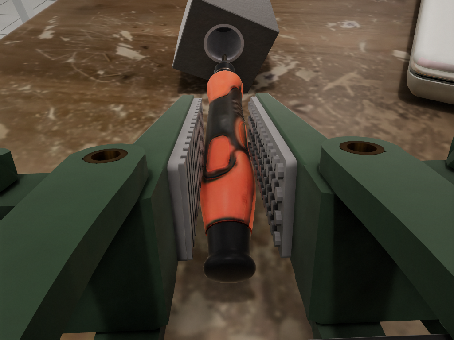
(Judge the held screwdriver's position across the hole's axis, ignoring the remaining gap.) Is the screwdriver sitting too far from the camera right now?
Yes
